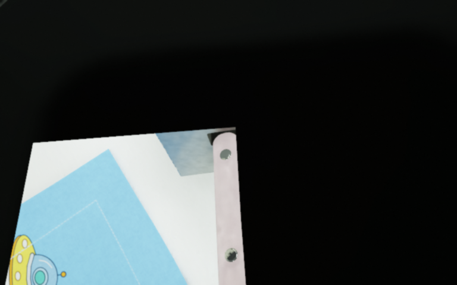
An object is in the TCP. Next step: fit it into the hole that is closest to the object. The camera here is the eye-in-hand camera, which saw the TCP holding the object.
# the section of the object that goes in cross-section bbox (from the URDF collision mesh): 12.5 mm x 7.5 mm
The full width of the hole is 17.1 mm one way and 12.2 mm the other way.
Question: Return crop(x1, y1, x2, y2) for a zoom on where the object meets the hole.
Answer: crop(160, 80, 300, 220)
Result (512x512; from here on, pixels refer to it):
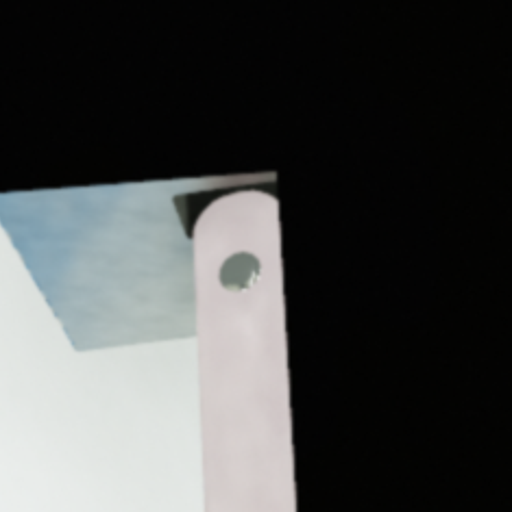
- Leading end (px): [245, 203]
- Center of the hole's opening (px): [243, 209]
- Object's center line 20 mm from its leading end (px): [253, 341]
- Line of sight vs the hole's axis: 59°
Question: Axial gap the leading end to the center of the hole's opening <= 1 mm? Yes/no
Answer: Yes
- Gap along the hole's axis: 0.3 mm
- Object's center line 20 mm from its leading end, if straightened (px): [255, 341]
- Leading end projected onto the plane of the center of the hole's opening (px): [244, 201]
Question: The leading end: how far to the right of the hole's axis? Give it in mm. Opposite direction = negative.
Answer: 0.2
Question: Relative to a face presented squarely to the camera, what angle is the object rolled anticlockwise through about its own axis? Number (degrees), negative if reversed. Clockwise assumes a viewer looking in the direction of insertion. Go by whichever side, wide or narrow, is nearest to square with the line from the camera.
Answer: 19
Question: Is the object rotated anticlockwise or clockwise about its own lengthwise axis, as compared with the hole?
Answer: Anticlockwise
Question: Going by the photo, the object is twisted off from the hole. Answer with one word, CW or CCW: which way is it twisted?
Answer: CCW
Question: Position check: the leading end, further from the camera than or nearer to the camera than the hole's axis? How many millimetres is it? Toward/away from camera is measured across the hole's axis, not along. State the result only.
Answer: Nearer, 2.0 mm
